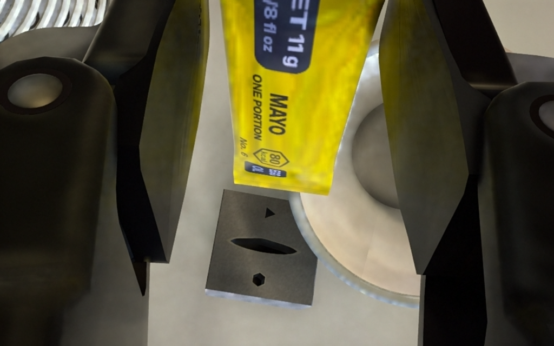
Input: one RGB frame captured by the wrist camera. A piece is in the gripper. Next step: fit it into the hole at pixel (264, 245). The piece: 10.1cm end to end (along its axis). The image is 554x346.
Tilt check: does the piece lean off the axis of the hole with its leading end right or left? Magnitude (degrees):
Right, 5.2°

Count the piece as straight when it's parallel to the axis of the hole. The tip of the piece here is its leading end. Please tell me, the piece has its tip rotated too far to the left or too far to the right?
Too far to the right.

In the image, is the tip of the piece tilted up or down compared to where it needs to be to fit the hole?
down

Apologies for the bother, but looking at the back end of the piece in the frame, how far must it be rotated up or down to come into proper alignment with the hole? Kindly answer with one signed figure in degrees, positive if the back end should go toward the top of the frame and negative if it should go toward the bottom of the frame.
-6.9°

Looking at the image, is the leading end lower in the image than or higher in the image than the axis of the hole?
Higher

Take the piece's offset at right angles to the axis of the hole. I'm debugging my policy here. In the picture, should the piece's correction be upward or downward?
Downward

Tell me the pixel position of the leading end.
(281, 189)

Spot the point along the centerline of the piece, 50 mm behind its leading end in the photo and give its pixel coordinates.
(290, 102)

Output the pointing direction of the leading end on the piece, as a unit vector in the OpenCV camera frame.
[-0.03, 0.41, 0.91]

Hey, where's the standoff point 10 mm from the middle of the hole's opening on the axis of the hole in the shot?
(266, 241)

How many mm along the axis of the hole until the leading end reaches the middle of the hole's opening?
Hard to tell when looking along the axis: probably 64 to 89 mm. A look from the side would settle it.

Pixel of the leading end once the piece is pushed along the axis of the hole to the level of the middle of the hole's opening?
(258, 234)

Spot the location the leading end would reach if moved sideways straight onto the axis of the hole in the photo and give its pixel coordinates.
(288, 205)

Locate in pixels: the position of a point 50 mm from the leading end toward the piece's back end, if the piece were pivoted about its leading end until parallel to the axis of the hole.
(311, 128)
